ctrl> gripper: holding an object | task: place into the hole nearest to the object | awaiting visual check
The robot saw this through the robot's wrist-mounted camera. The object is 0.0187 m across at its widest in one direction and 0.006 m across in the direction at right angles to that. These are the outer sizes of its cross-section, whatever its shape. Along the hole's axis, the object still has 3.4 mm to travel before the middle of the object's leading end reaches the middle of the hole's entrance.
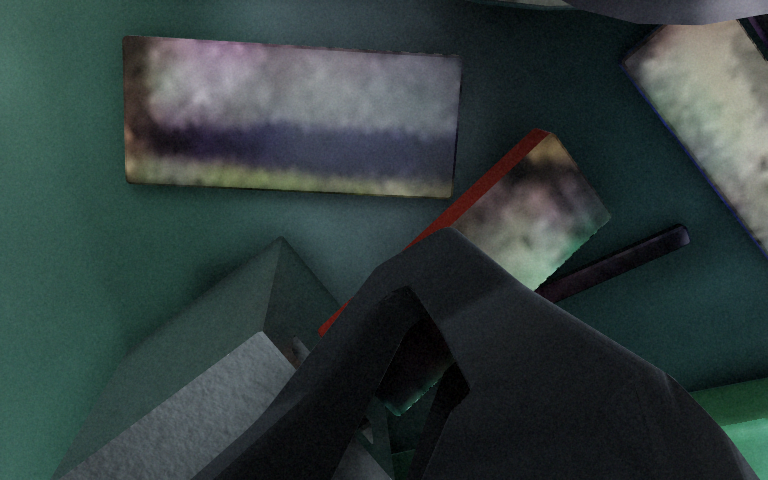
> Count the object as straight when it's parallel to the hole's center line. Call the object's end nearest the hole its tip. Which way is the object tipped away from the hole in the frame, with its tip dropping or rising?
dropping
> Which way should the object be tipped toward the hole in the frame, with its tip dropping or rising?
rising
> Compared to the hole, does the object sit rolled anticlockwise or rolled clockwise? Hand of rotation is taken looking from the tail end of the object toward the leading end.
Anticlockwise
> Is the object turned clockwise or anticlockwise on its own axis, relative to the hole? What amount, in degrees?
10° anticlockwise
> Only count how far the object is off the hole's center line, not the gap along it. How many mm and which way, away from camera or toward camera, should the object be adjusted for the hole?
3.3 mm toward the camera.
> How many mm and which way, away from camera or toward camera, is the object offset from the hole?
3.3 mm away from the camera.
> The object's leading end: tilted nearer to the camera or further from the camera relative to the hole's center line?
Nearer
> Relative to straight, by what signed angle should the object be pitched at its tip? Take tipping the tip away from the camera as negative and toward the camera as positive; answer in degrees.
-8°
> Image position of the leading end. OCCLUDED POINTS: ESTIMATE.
[357, 375]
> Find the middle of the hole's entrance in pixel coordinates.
[333, 389]
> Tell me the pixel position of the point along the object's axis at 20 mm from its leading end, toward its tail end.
[450, 288]
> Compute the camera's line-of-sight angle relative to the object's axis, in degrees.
84
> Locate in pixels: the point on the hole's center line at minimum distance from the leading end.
[351, 376]
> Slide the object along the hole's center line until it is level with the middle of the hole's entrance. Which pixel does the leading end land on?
[339, 388]
